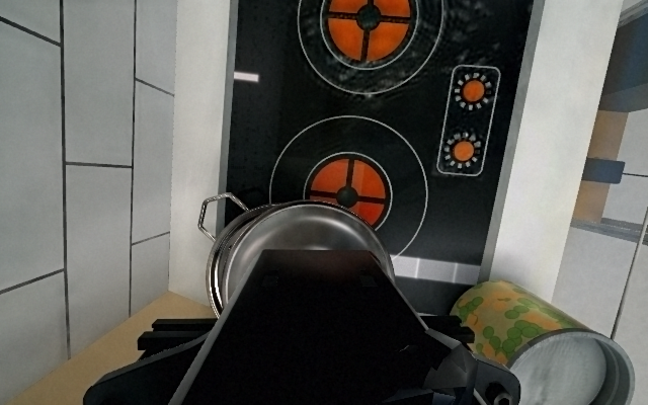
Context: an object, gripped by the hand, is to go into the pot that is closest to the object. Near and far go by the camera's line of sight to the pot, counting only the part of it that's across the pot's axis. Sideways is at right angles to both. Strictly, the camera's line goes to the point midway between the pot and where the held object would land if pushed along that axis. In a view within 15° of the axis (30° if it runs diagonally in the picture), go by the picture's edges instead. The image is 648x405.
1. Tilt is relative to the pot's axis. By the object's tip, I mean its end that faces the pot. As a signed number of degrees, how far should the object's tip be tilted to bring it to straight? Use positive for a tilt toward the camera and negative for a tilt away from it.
+13.8°

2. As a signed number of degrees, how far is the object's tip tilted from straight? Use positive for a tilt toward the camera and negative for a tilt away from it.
-13.8°

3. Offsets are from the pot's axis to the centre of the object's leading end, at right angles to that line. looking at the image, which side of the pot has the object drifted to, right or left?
right

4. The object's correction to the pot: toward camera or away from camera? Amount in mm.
Away from camera, 14.3 mm.

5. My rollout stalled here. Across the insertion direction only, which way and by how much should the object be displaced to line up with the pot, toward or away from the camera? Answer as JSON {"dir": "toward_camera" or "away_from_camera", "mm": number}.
{"dir": "away_from_camera", "mm": 14.3}

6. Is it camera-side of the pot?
Yes.

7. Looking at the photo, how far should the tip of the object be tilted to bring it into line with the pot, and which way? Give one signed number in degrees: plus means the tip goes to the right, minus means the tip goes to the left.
2.9°

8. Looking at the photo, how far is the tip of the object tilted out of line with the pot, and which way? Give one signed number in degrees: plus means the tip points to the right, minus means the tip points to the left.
-2.9°
